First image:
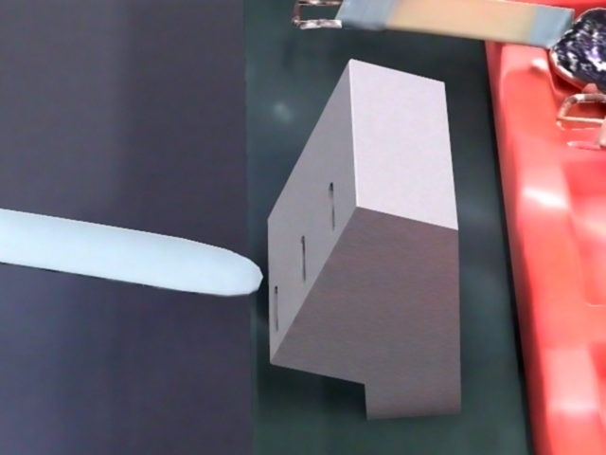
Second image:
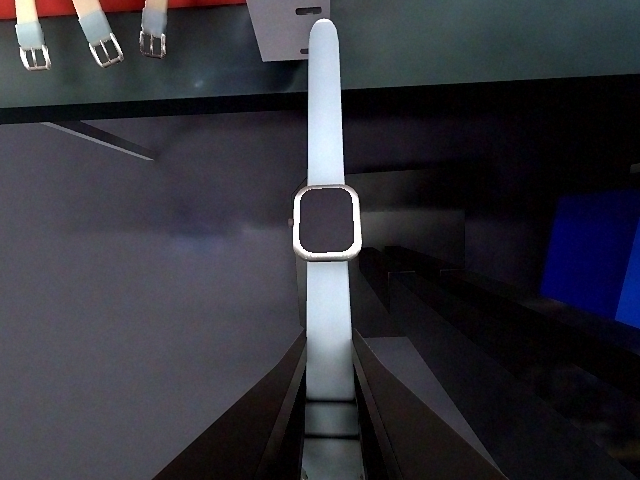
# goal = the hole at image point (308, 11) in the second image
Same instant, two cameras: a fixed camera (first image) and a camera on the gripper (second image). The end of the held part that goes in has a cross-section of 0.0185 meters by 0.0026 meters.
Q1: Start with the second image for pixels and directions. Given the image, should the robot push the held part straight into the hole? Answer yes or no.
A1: No. Swing the held part's back end 4° nearer to the camera, pivoting on its leading end. Shift the held part 10.6 mm to the left and 0.8 mm further from the camera. Then guide it straight in.
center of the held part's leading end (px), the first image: x=261, y=279
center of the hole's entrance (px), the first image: x=302, y=261
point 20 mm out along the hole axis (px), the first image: x=239, y=247
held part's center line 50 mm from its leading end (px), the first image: x=94, y=251
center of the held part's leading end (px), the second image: x=323, y=20
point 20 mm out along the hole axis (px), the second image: x=308, y=27
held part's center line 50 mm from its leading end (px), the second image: x=324, y=73
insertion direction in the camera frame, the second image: [0.00, -0.95, 0.32]
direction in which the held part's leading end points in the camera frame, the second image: [-0.01, -0.97, 0.25]
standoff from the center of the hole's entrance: 13.0 mm
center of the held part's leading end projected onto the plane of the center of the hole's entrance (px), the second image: x=323, y=10
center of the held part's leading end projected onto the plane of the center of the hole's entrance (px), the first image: x=303, y=288
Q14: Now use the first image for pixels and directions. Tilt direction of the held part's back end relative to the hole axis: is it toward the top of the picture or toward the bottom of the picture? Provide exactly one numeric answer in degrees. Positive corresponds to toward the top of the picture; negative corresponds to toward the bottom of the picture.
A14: -3
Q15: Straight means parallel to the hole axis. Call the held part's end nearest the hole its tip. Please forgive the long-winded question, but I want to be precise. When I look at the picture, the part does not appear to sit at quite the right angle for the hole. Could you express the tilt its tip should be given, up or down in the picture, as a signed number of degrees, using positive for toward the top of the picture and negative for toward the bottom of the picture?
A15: -3°
